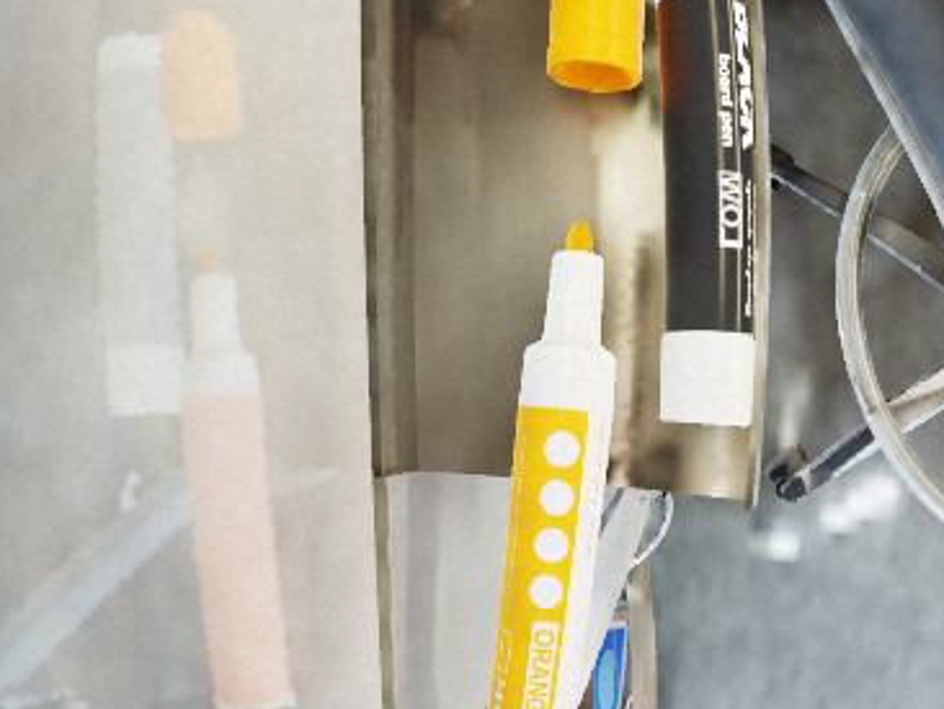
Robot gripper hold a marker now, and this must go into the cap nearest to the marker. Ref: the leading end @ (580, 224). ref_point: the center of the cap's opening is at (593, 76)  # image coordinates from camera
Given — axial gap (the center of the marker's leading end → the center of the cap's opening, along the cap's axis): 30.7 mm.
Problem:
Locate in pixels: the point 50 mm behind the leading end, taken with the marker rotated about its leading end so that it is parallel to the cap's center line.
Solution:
(556, 485)

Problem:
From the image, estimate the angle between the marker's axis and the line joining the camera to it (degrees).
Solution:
74°

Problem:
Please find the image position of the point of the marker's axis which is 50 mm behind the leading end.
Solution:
(557, 487)

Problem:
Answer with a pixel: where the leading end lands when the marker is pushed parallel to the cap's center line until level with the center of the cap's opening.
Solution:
(590, 75)

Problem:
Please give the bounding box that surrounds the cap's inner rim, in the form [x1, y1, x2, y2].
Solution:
[557, 62, 630, 88]

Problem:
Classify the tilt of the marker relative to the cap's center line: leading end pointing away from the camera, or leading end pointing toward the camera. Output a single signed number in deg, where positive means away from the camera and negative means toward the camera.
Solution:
5
